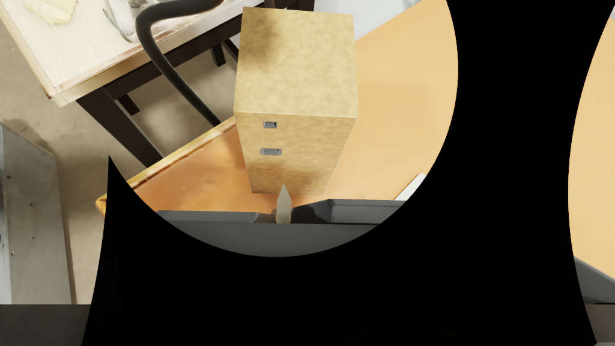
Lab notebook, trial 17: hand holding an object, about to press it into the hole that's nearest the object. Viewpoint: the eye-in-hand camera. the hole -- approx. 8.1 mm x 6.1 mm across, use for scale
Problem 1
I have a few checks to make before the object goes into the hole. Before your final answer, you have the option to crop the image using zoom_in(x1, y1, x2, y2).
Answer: zoom_in(230, 110, 340, 220)
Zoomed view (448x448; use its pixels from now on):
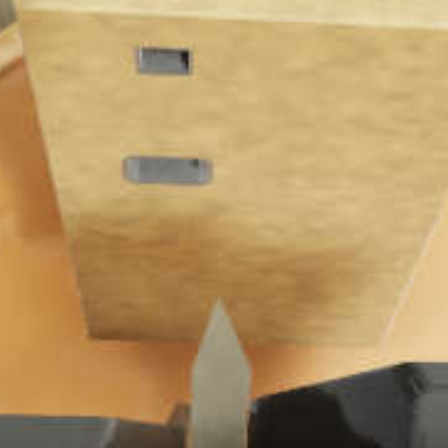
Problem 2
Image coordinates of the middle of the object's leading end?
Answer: (219, 296)
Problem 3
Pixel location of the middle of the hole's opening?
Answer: (167, 170)
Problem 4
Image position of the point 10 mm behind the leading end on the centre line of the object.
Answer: (217, 389)
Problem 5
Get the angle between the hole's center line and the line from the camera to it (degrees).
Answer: 66
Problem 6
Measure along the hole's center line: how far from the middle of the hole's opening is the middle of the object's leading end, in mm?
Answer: 12.7 mm
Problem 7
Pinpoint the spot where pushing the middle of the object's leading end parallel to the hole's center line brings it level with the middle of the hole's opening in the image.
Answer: (223, 184)
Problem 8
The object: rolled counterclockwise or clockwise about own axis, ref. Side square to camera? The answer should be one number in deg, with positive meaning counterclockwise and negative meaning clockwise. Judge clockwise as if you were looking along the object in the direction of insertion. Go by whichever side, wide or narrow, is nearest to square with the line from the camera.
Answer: +2
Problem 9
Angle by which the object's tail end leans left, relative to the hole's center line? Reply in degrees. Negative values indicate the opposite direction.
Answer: 0
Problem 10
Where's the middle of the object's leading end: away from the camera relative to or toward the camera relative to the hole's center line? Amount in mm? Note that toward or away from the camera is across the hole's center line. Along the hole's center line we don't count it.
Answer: 3.0 mm away
